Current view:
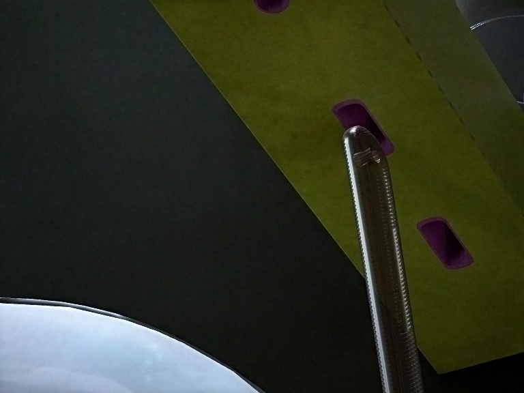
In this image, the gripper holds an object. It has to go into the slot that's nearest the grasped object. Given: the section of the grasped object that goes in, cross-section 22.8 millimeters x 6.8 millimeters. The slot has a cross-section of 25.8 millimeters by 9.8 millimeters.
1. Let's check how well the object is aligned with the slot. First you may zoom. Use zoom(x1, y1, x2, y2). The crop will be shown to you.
zoom(200, 90, 490, 380)
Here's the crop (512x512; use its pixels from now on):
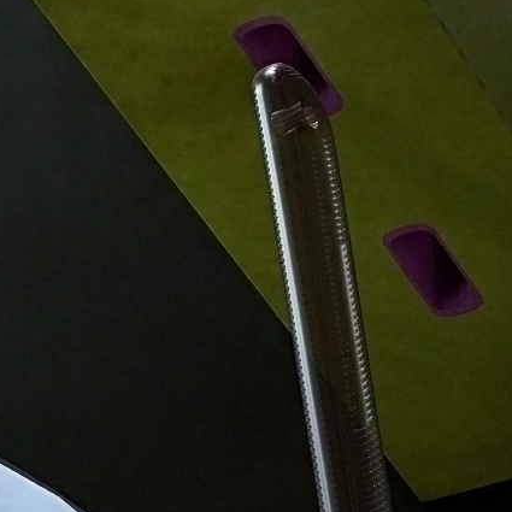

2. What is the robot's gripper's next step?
Tilt the object's back end 9 degrees left and 6 degrees to the near side, pivoting on its leading end. Twist it 4 degrees clockwise, as seen from its back end. Then slide it straight in.
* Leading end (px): (286, 76)
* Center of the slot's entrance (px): (289, 69)
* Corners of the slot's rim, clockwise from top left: (236, 34), (282, 19), (341, 103), (296, 118)
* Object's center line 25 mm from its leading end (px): (303, 181)
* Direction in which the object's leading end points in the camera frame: [-0.09, -0.81, 0.58]
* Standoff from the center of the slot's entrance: 2 mm
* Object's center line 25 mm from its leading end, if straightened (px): (283, 173)
